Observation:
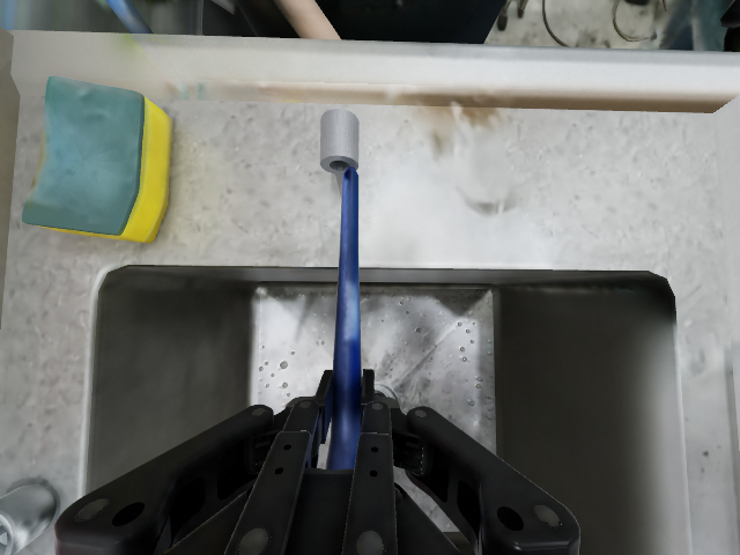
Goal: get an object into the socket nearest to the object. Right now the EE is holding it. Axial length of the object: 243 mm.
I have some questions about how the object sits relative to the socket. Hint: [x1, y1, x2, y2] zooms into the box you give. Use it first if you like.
[300, 120, 420, 240]
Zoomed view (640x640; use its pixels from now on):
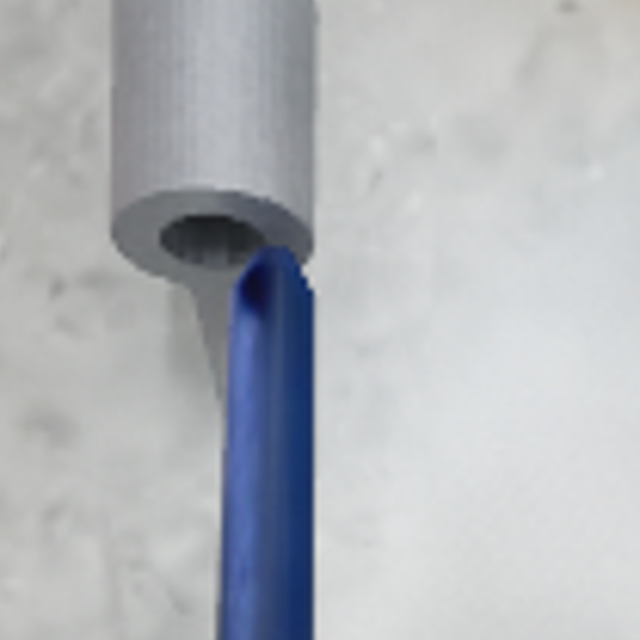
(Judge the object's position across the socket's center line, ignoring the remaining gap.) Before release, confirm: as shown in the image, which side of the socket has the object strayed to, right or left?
Right
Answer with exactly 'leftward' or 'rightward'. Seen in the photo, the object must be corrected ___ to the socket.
leftward
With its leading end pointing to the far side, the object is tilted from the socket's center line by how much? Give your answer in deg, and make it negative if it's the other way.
-1
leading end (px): [273, 257]
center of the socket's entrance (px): [213, 242]
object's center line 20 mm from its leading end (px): [270, 429]
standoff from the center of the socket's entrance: 1.7 mm
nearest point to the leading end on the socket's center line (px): [213, 256]
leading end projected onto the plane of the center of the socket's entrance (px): [273, 243]
